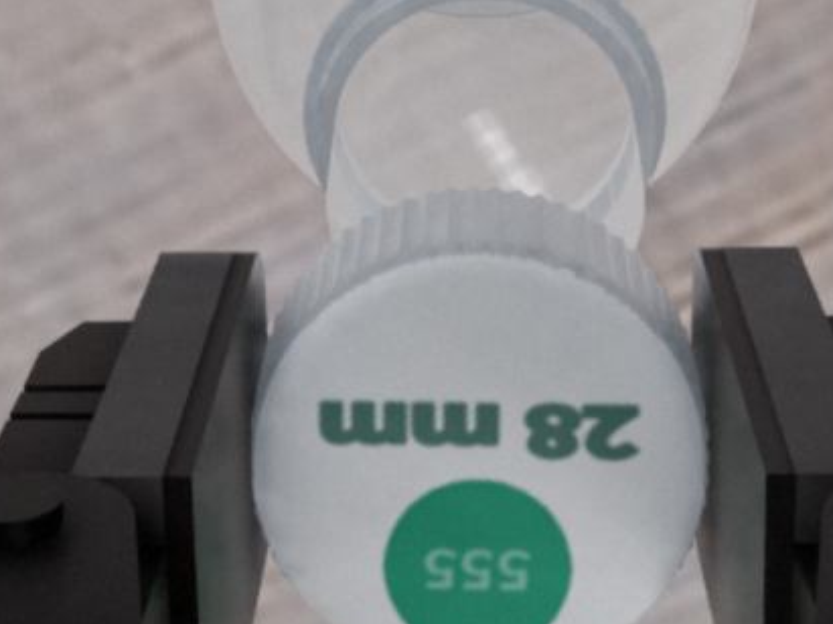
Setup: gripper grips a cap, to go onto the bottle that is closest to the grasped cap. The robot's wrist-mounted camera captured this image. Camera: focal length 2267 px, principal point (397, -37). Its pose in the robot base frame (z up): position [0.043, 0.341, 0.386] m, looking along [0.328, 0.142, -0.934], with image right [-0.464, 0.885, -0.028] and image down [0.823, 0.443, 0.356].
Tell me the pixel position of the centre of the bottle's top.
(485, 204)

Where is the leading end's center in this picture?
(478, 395)

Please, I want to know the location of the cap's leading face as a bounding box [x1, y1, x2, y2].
[261, 184, 696, 600]

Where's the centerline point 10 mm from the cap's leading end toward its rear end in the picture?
(478, 448)

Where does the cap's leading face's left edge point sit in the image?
(260, 397)

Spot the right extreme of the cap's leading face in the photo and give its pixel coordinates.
(697, 394)

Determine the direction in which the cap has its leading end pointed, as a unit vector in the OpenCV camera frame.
[0.03, -0.16, 0.99]

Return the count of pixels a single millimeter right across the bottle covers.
12.3

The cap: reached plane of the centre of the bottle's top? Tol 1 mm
No

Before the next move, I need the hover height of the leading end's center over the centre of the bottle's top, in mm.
27

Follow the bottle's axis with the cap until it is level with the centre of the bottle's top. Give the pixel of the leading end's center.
(476, 222)

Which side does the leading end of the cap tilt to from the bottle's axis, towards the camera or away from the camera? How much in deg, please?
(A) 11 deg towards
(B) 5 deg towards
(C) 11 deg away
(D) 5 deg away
C

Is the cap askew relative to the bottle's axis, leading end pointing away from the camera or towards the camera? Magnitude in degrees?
11 deg away

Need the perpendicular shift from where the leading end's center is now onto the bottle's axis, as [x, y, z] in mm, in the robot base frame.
[-1.8, -0.2, 0.0]

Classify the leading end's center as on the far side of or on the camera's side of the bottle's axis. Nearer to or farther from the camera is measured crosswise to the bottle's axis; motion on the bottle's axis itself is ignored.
Far side

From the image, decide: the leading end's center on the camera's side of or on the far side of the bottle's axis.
Far side

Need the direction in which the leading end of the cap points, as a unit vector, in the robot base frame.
[0.17, 0.10, -0.98]

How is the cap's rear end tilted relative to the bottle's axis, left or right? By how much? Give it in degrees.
0 deg

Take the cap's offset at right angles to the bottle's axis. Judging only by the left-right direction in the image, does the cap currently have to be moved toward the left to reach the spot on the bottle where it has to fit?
No

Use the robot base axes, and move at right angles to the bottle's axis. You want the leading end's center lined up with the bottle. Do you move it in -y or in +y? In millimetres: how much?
0 mm

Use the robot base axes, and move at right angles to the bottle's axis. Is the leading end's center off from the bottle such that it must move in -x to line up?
Yes

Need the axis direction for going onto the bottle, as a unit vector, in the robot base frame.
[0.00, 0.00, -1.00]
